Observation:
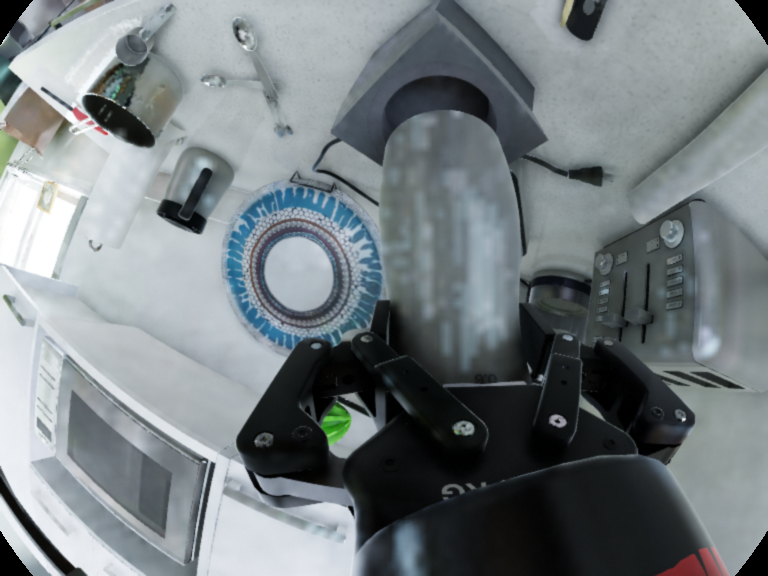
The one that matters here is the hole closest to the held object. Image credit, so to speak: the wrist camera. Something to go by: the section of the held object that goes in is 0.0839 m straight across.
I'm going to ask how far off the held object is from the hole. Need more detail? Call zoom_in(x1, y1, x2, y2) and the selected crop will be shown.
zoom_in(140, 30, 570, 460)
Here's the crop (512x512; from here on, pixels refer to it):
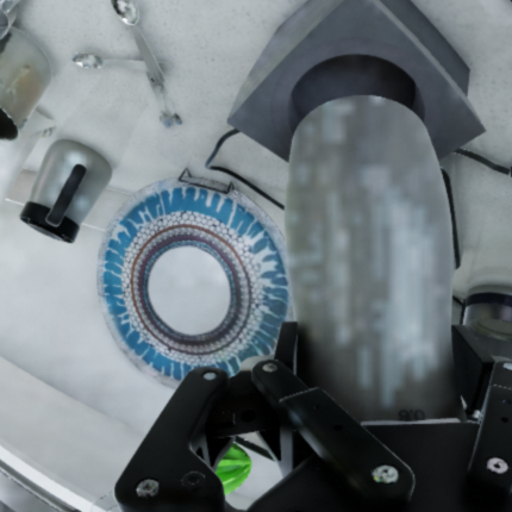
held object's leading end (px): [360, 144]
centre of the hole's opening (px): [356, 116]
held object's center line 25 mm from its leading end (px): [363, 177]
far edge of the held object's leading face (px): [364, 184]
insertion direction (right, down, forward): [0.07, -0.86, 0.50]
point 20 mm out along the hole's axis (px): [358, 133]
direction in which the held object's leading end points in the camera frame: [0.03, -0.94, 0.33]
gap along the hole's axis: 23.2 mm
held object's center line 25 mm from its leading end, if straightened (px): [363, 170]
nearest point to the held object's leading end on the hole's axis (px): [359, 136]
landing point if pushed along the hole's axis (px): [358, 124]
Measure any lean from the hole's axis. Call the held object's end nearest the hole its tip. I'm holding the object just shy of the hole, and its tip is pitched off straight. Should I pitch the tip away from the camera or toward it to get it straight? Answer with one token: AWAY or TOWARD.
AWAY
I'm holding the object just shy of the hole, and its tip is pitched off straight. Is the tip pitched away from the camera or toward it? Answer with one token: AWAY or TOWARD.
TOWARD
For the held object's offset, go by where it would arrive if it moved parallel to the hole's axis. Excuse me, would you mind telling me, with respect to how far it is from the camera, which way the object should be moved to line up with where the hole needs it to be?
Nearer the camera
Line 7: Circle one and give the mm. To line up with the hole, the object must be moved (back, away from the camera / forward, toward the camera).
Forward, toward the camera, 6.1 mm
